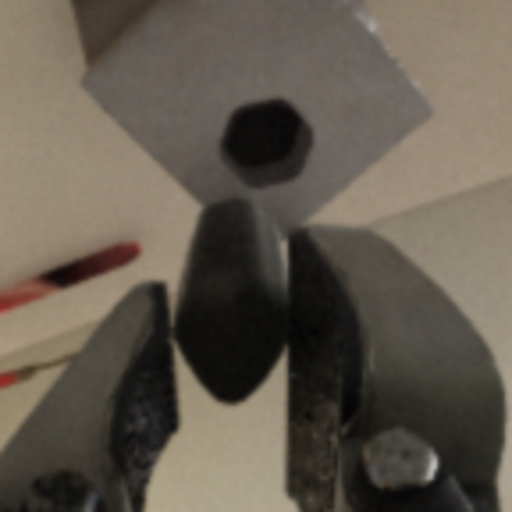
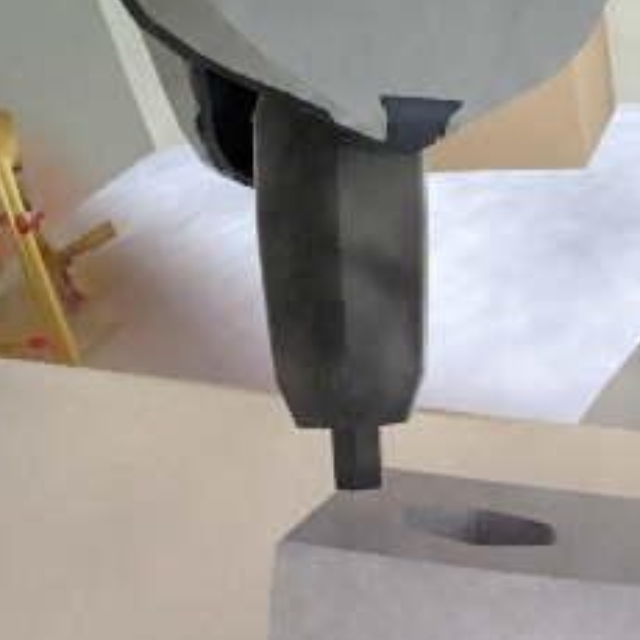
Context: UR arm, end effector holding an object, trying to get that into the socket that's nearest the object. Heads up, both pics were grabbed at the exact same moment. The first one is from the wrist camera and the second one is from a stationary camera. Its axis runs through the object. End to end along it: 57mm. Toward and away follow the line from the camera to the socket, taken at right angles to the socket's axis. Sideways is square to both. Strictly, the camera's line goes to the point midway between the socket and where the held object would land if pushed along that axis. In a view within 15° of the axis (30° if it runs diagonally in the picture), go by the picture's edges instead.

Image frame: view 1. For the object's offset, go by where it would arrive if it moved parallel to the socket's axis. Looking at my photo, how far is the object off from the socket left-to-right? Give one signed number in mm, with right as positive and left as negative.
-10.7 mm

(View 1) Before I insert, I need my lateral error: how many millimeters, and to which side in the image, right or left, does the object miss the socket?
10.7 mm, left

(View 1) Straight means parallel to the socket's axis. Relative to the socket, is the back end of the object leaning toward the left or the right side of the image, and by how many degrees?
Toward the left side, 8 degrees

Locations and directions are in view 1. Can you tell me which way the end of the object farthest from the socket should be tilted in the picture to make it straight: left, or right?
Right

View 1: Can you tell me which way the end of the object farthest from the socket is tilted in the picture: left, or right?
Left

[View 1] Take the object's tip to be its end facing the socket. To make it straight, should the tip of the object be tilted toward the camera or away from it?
The tip should be tilted 6° away from the camera.

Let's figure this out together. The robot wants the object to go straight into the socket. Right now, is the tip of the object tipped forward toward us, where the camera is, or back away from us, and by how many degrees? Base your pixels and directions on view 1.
Forward toward us, 6 degrees.

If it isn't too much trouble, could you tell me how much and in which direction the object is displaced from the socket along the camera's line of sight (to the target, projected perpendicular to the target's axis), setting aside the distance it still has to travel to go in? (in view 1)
9.2 mm away from the camera

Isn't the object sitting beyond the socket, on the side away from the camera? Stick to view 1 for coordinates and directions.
Yes

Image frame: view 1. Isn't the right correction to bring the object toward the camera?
Yes
